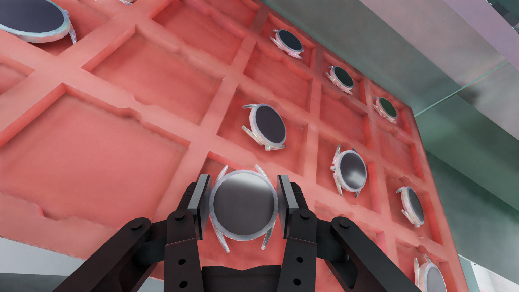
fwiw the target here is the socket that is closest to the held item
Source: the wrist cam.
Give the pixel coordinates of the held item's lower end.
[243, 205]
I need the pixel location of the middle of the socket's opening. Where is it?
[248, 214]
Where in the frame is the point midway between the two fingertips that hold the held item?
[244, 189]
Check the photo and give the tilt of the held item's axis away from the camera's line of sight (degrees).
11
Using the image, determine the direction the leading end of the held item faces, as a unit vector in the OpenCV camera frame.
[-0.15, 0.42, 0.89]
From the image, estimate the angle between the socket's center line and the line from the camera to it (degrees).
28
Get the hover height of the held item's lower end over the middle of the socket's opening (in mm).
12.2
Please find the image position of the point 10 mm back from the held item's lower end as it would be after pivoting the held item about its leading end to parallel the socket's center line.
[249, 201]
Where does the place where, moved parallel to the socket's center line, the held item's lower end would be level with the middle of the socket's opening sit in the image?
[236, 209]
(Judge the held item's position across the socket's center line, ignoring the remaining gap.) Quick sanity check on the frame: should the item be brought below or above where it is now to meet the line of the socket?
Below
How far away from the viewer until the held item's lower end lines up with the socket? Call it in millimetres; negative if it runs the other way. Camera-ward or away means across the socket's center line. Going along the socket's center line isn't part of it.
7.0
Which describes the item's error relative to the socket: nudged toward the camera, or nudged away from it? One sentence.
It's nudged toward the camera.
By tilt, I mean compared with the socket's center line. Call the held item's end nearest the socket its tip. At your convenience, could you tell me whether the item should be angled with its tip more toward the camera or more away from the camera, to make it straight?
Toward
